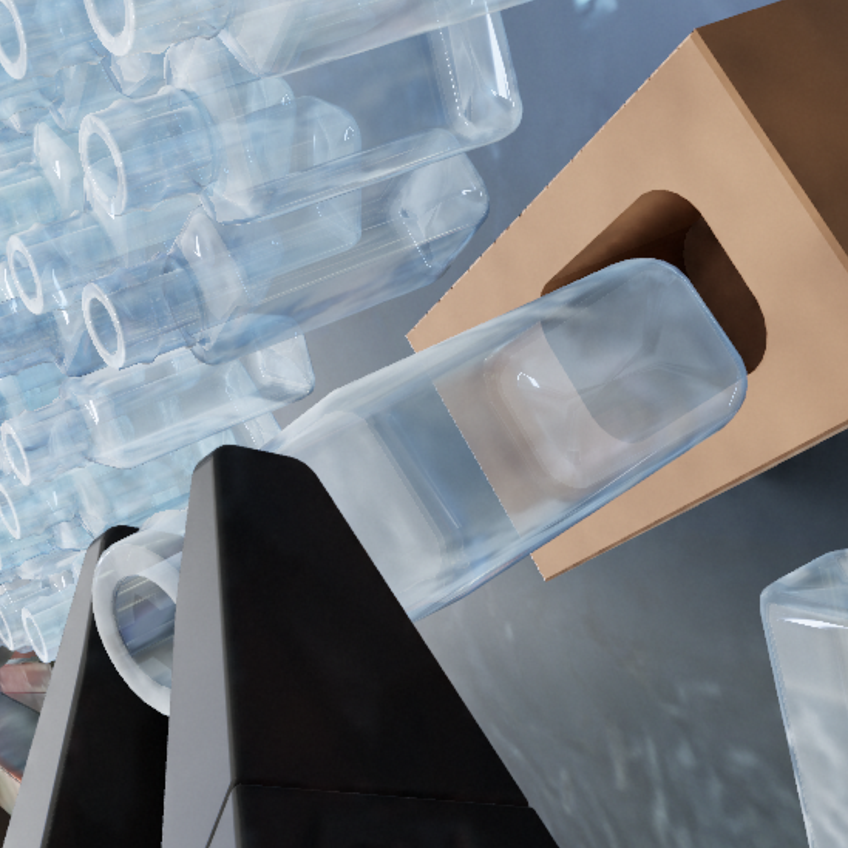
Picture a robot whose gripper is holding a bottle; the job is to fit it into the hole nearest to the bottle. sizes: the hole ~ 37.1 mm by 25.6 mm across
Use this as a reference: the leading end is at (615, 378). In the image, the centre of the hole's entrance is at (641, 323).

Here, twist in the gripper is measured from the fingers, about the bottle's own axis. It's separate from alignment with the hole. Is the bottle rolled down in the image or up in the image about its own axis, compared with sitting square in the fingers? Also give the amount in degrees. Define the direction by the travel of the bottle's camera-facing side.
Up, 1°

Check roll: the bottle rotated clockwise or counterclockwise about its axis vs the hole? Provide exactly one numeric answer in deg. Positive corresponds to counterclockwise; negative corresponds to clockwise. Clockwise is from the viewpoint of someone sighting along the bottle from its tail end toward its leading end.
-2

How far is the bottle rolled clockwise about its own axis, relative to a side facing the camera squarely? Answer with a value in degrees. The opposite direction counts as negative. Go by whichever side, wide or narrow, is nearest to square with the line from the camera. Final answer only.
-2

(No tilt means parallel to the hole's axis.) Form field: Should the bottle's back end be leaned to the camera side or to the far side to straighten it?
The back end should be leaned 16° to the far side.

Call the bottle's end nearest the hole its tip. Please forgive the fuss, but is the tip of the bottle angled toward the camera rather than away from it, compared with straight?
No

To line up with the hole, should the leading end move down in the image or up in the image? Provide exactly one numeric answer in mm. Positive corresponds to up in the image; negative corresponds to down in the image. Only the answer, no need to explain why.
5.1

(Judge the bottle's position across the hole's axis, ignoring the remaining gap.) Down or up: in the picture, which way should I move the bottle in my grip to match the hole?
up

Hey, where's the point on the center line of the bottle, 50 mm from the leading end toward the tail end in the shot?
(368, 514)

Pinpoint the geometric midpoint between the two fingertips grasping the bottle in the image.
(198, 502)

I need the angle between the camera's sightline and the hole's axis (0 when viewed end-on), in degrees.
49°

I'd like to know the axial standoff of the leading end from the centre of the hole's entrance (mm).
7.1 mm

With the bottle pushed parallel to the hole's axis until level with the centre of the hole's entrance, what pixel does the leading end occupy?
(656, 360)

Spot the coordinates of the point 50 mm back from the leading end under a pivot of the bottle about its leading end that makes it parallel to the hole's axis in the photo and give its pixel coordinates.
(291, 522)

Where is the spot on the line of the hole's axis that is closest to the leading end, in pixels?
(600, 341)
